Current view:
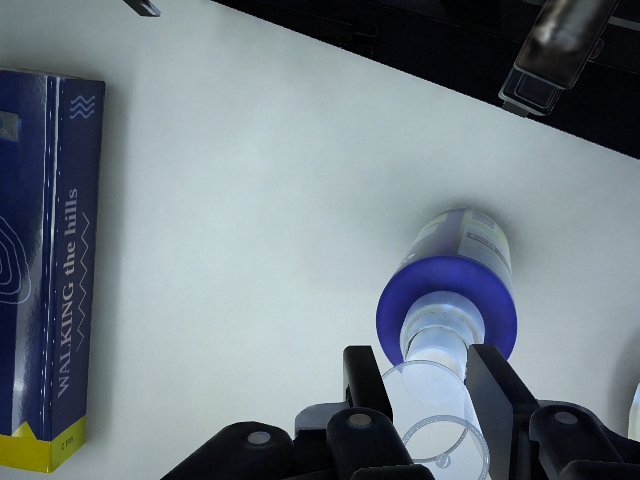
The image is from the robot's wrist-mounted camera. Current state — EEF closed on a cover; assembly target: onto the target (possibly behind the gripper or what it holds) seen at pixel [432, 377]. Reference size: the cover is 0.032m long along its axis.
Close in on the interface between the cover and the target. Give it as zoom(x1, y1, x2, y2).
zoom(230, 230, 480, 480)
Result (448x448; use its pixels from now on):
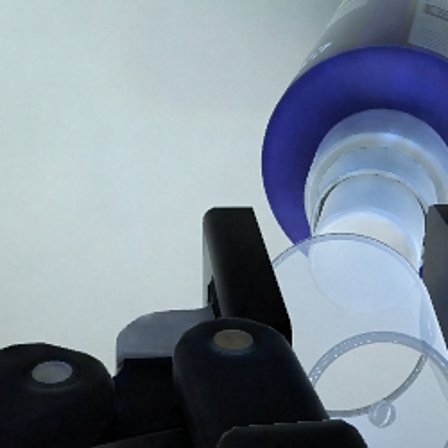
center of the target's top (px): (362, 265)
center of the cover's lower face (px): (339, 324)
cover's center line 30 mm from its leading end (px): (379, 409)
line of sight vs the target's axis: 21.8°
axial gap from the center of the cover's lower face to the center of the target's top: 28.3 mm
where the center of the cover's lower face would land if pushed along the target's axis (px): (357, 251)
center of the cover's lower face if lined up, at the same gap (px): (344, 340)
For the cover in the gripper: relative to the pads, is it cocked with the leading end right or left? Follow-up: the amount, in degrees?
right, 2.0°
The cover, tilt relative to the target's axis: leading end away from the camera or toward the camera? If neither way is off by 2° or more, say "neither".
away
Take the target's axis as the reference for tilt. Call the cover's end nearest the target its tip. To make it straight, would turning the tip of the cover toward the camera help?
Yes
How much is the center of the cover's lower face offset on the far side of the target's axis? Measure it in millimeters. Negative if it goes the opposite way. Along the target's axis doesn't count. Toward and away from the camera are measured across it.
-2.0
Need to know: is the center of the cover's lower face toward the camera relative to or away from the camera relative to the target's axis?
toward
